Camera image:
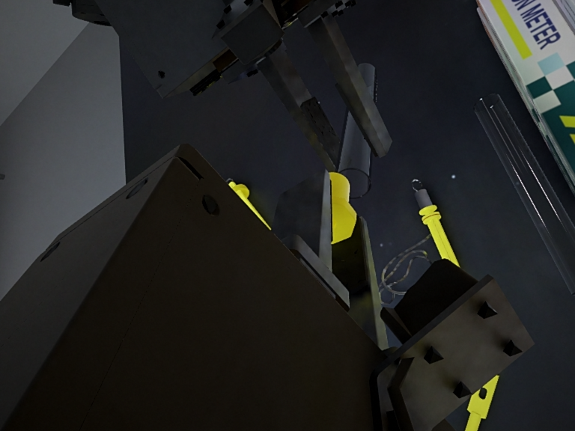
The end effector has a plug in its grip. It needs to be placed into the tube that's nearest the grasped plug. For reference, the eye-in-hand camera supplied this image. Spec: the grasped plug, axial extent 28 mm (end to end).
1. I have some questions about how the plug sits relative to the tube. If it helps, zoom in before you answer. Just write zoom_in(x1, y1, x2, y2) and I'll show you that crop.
zoom_in(250, 100, 380, 230)
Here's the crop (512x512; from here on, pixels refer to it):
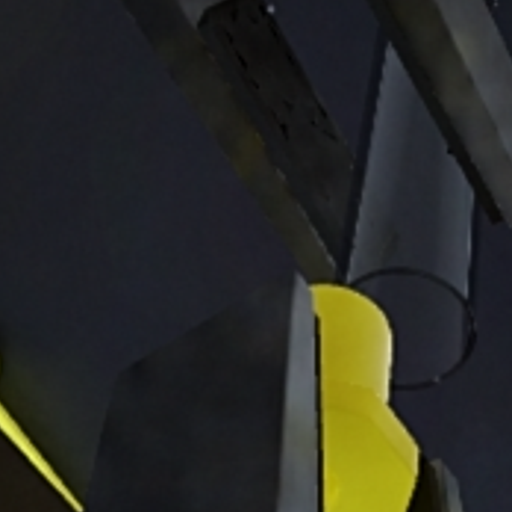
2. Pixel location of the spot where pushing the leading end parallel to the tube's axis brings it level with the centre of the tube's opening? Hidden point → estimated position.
(331, 311)
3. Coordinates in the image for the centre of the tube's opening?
(400, 332)
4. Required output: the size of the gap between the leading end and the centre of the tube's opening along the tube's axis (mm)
6 mm
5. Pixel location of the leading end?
(326, 338)
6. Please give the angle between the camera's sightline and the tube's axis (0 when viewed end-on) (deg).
35 deg
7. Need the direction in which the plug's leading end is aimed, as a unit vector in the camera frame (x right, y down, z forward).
[0.17, -0.63, 0.76]
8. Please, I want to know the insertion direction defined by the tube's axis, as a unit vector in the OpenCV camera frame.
[0.18, -0.63, 0.75]
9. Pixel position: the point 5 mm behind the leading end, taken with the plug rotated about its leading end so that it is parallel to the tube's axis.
(322, 362)
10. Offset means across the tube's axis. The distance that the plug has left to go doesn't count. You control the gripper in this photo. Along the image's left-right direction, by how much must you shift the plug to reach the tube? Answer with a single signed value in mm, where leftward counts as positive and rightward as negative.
-9 mm
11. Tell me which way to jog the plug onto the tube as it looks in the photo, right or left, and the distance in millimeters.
Right, 9 millimeters
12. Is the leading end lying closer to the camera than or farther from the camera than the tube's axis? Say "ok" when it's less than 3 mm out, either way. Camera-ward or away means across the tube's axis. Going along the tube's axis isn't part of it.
ok
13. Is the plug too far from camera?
No
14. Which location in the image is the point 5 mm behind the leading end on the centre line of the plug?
(322, 361)
